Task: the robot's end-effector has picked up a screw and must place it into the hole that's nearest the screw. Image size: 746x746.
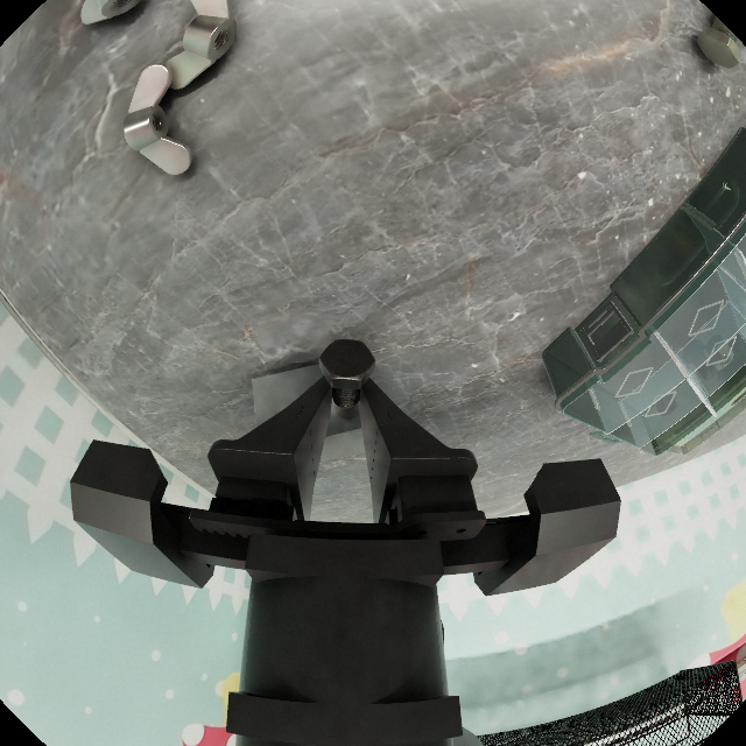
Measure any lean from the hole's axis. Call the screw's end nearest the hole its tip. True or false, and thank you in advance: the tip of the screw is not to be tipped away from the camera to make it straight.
True
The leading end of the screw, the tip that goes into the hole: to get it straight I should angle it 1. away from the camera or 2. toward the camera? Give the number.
2
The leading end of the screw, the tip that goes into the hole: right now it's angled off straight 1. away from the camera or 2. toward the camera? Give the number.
1
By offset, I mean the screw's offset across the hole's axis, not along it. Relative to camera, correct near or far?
Far
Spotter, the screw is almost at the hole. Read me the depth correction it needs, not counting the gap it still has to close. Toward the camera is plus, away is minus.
-8 mm
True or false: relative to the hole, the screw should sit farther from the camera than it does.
True
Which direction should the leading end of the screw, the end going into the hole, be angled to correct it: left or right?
right
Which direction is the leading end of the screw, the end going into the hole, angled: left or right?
left
